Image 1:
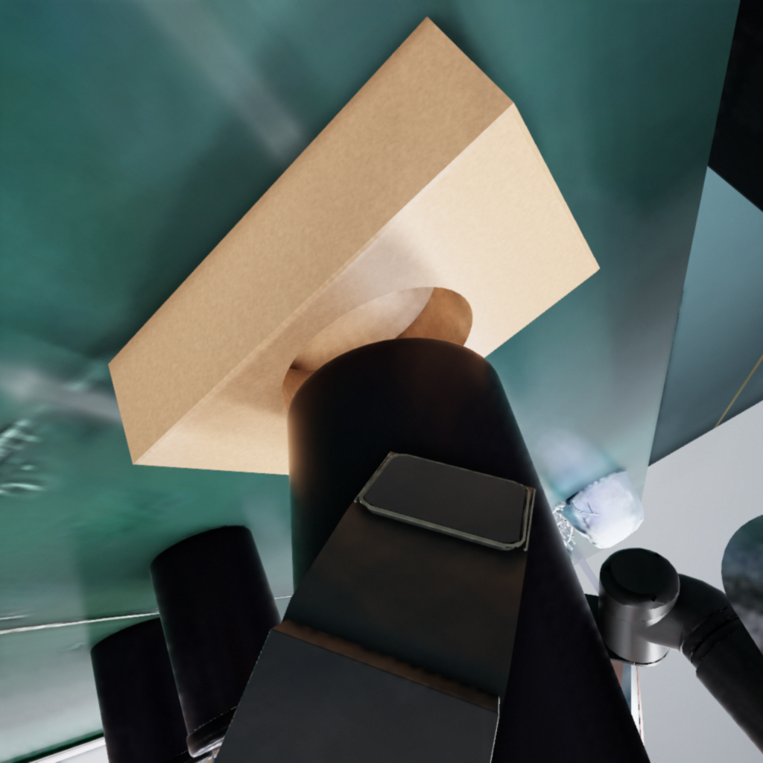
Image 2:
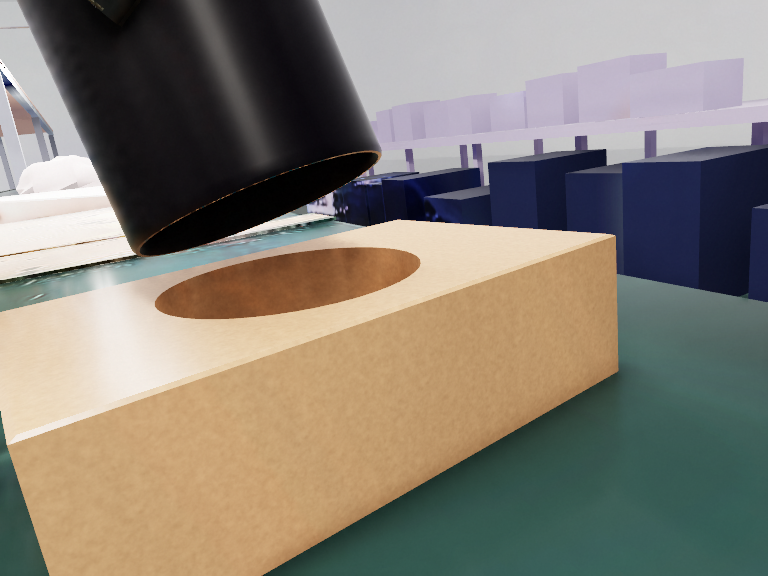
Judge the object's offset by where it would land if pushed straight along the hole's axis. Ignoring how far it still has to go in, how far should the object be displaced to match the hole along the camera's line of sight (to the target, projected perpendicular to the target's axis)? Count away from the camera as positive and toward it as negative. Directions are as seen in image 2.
-1 mm
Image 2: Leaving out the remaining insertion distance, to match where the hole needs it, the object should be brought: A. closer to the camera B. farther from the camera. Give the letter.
A
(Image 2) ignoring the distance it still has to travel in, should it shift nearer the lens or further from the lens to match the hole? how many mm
nearer the lens, 1 mm
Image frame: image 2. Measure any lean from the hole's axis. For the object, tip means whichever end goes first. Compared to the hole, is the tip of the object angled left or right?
Right.
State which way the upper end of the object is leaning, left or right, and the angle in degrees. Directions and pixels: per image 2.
Left, 14 degrees
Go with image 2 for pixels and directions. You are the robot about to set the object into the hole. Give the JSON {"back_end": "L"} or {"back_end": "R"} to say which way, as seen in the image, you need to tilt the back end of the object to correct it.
{"back_end": "R"}
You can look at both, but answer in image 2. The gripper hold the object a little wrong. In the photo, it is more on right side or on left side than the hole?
Left side
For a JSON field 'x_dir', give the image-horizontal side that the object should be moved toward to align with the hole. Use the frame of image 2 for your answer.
right
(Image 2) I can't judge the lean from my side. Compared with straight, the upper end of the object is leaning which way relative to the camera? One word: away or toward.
away
